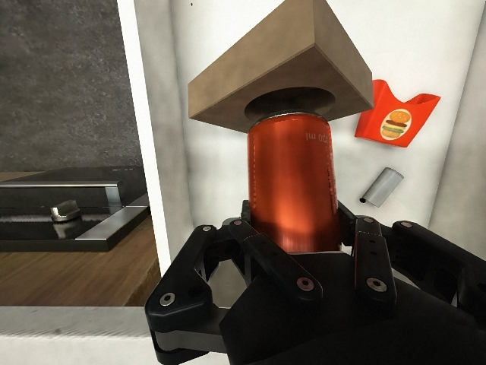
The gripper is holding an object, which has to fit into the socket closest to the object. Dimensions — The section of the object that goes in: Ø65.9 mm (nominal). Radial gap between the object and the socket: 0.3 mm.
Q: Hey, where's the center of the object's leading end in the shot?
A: [285, 124]
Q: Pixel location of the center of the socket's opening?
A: [287, 110]
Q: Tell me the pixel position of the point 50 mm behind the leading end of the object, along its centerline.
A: [289, 184]
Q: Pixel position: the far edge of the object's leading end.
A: [286, 136]
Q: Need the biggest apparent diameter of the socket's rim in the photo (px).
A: 92 px
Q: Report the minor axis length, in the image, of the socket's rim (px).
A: 36 px
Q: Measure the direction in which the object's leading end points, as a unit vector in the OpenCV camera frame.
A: [-0.03, -0.99, 0.14]
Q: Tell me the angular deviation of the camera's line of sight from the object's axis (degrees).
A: 66.4 deg
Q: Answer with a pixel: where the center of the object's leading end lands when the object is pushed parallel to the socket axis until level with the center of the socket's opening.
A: [285, 116]
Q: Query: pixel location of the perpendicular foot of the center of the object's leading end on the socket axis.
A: [287, 119]
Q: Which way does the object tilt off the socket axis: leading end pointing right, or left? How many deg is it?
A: Left, 1.2 deg
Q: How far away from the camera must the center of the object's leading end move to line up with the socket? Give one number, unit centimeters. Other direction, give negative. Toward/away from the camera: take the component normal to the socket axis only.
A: -1.2
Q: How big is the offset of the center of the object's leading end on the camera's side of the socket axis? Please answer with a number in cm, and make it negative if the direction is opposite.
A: -1.2
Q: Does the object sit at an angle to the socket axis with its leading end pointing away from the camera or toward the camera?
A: Away
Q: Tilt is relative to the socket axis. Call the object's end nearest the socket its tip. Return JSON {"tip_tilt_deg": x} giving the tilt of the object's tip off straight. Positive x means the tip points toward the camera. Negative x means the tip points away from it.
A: {"tip_tilt_deg": -5.1}
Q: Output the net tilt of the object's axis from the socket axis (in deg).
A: 5.2 deg
